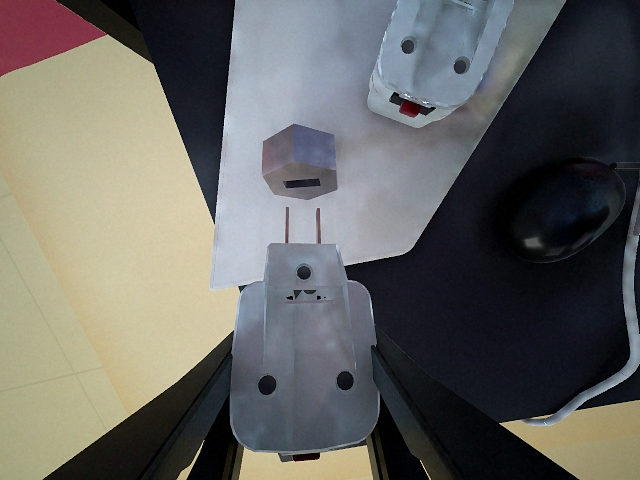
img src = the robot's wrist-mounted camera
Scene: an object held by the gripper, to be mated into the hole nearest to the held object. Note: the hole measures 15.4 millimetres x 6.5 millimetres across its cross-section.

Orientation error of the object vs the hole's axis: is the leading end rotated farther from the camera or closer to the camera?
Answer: Farther
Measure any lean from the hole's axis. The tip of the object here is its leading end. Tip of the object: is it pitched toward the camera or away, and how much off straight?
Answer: Away, 1.7°
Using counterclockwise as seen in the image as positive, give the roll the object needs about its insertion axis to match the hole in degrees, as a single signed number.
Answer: 13.2
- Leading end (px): (302,209)
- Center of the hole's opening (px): (302,183)
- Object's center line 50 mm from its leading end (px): (303,339)
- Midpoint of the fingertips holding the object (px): (304,337)
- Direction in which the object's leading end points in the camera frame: [-0.02, -0.95, 0.30]
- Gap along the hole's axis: 11.8 mm
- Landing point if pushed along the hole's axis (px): (302,184)
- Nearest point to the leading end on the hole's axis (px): (302,209)
